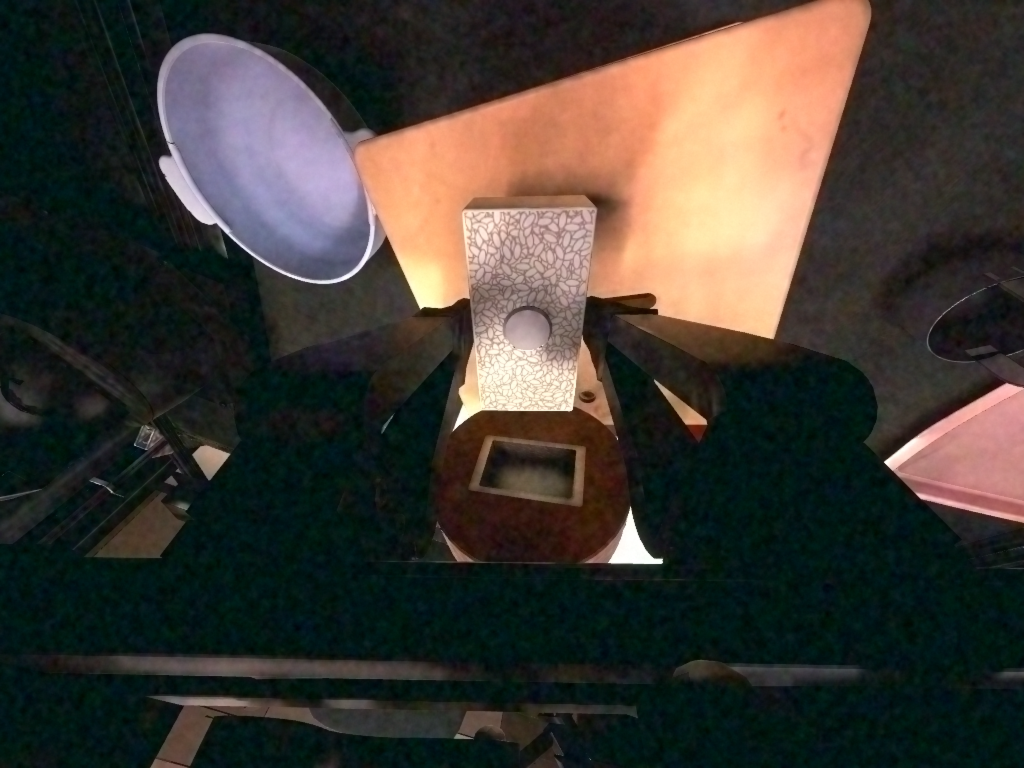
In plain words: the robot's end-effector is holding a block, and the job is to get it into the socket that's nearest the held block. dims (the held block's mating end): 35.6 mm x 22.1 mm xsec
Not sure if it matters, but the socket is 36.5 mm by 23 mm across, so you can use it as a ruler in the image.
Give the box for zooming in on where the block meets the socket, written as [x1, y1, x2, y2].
[230, 170, 690, 630]
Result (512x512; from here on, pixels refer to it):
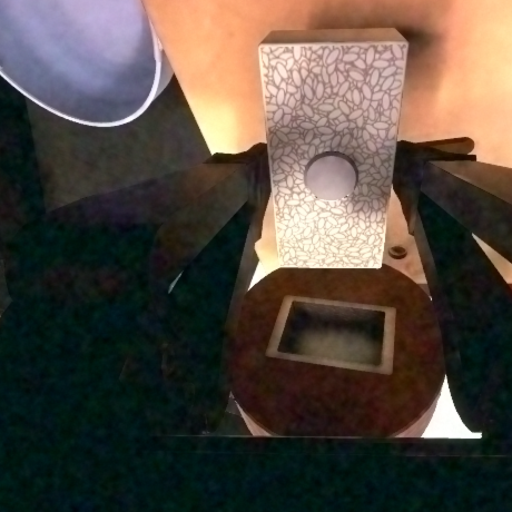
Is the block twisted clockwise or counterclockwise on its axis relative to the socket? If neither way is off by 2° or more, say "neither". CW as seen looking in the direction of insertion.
Counterclockwise
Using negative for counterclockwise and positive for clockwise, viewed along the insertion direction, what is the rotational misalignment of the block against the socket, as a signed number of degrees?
-10°
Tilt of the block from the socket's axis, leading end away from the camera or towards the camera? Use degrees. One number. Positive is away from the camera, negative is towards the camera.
-6
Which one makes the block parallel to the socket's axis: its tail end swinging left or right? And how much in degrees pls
Left, 4°
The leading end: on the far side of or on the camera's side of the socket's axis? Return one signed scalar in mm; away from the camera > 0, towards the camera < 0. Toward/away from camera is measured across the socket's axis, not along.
20.3
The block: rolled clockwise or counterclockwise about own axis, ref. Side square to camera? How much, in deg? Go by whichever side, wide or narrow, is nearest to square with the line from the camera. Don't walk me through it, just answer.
Counterclockwise, 1°
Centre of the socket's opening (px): (332, 330)
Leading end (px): (329, 249)
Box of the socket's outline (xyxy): [276, 300, 385, 366]
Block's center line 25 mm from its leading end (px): (330, 188)
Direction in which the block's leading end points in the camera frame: [0.01, 0.81, 0.58]
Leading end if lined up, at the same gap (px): (330, 292)
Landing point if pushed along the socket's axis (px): (332, 288)
